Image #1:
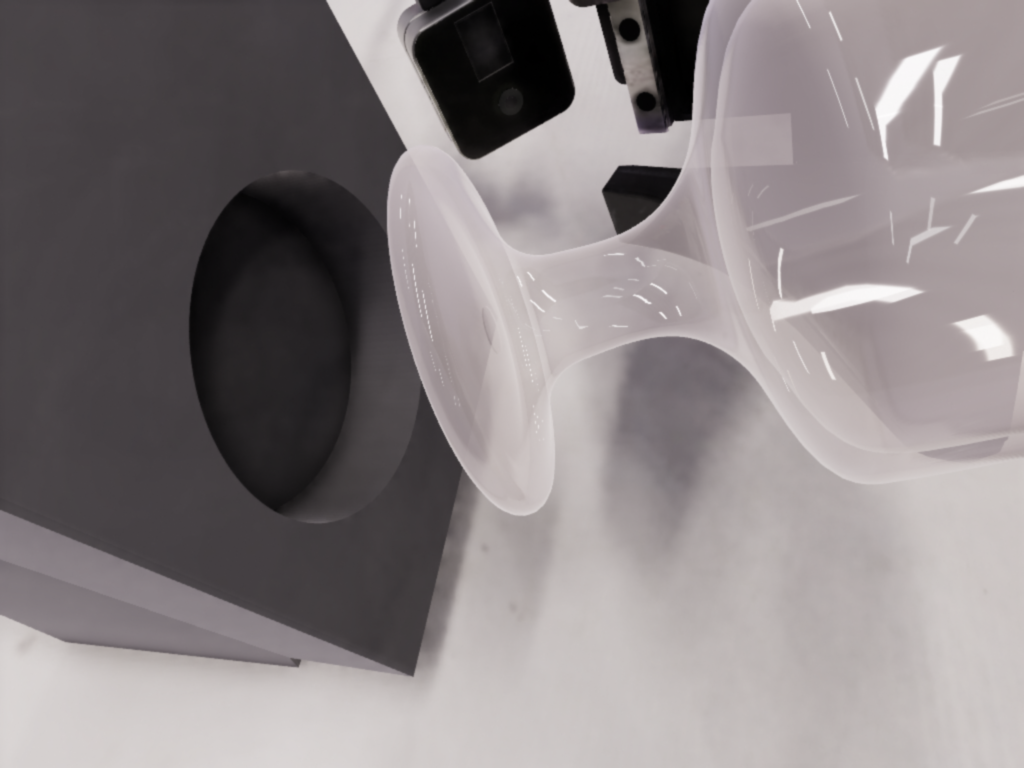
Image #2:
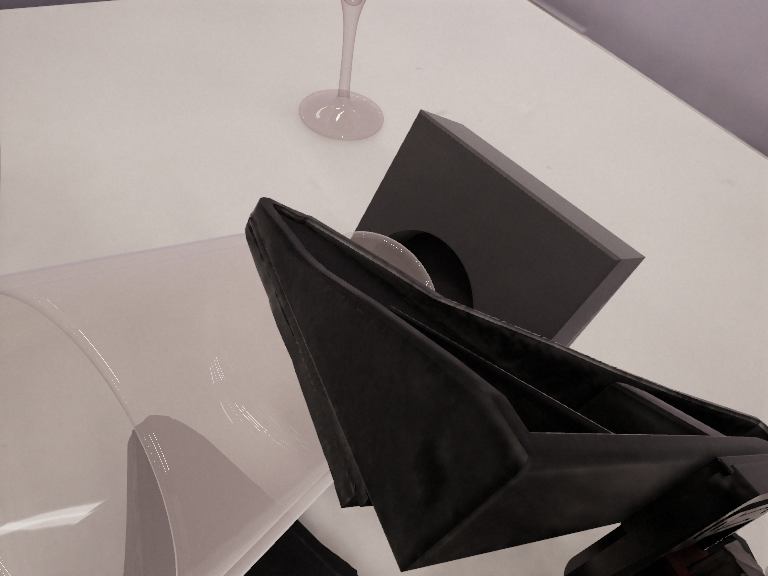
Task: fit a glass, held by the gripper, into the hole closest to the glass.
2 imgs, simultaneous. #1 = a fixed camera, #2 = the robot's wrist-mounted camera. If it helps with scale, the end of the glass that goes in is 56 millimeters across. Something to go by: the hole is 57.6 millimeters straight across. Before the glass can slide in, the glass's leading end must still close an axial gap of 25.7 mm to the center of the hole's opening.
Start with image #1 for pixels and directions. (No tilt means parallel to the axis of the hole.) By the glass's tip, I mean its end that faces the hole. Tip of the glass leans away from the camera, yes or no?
No

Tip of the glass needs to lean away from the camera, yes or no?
Yes

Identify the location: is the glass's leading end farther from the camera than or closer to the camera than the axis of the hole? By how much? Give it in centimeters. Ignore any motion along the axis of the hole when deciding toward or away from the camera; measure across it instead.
closer, 0.01 cm

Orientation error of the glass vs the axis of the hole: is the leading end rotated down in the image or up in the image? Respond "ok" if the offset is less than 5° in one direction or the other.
down

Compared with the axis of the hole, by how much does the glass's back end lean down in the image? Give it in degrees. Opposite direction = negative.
-12

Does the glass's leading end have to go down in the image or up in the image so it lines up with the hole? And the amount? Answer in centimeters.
down, 0.04 cm
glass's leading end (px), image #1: [472, 335]
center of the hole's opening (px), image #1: [335, 348]
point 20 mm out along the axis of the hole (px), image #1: [440, 340]
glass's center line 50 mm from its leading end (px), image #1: [815, 232]
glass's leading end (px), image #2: [368, 307]
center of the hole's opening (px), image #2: [410, 301]
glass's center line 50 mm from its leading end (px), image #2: [281, 353]
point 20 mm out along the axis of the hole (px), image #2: [378, 306]
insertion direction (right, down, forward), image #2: [0.64, -0.07, 0.77]
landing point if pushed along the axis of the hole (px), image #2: [410, 301]
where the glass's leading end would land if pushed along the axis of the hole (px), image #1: [334, 346]

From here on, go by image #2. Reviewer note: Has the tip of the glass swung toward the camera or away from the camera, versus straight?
The tip has swung 11° away from the camera.

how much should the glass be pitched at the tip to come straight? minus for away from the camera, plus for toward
+11°
